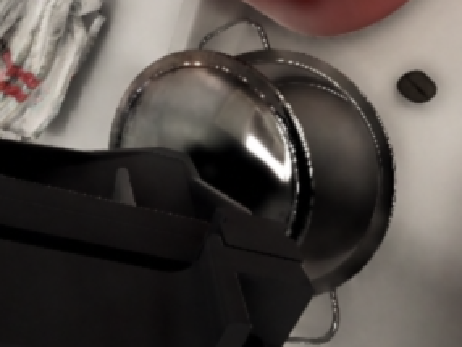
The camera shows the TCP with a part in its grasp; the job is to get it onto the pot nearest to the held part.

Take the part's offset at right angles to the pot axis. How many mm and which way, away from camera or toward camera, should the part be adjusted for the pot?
19 mm toward the camera.
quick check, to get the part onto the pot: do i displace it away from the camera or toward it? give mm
toward the camera, 19 mm
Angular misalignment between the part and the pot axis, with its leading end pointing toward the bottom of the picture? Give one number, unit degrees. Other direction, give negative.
-6.7
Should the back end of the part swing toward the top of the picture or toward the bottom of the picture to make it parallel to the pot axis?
up
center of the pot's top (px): [253, 172]
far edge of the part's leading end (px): [121, 182]
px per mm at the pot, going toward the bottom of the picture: 2.5
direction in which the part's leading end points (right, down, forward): [0.60, -0.10, 0.79]
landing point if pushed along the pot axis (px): [213, 170]
